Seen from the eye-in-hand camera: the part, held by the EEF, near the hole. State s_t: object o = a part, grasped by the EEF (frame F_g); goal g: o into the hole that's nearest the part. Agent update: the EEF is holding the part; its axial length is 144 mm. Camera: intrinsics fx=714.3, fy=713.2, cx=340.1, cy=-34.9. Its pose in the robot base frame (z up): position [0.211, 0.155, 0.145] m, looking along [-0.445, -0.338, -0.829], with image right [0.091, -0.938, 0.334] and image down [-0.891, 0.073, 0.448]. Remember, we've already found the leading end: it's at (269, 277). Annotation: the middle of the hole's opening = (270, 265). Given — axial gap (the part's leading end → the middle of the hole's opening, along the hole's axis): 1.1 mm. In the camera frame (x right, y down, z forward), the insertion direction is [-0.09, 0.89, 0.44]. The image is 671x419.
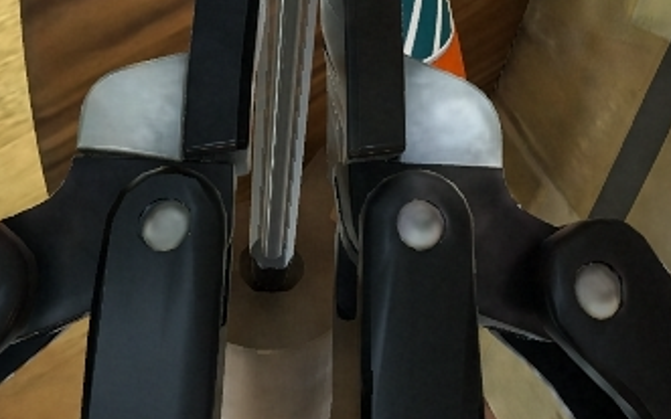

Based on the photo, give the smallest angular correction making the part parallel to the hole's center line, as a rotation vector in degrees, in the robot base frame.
[0, 7, -2]
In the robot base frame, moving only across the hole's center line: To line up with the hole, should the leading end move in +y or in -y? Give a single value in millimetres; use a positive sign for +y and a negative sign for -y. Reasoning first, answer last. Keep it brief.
Move right ≈ -0.1 mm, along [0.00, -0.95, 0.30]
Move away from the camera ≈ 4.0 mm, along [0.00, -0.30, -0.95]
y: -0.1 × -0.95 + 4.0 × -0.3 = -1.1 mm
Answer: -1.1
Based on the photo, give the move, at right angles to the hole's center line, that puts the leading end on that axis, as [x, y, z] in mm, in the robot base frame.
[0.0, -1.2, -3.8]
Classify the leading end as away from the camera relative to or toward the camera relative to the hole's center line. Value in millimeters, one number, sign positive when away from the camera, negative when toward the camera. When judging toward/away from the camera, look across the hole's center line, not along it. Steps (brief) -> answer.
Leading end at (269, 277), hole at (270, 265)
Gap along the axis ≈ 1.1 mm
Pushed straight in, it lands at (269, 281)
Its miss has a component of 15.6 px toward the camera
Scale that way ≈ 3.9 px/mm
Offset = 15.6 / 3.9 = 4.0 mm
Answer: -4.0
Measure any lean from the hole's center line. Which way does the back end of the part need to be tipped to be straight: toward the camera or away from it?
The back end needs to be tipped away from the camera.
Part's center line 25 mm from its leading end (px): (275, 200)
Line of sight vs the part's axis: 33°
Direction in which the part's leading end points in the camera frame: [-0.10, 0.83, 0.55]
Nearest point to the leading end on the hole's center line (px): (270, 262)
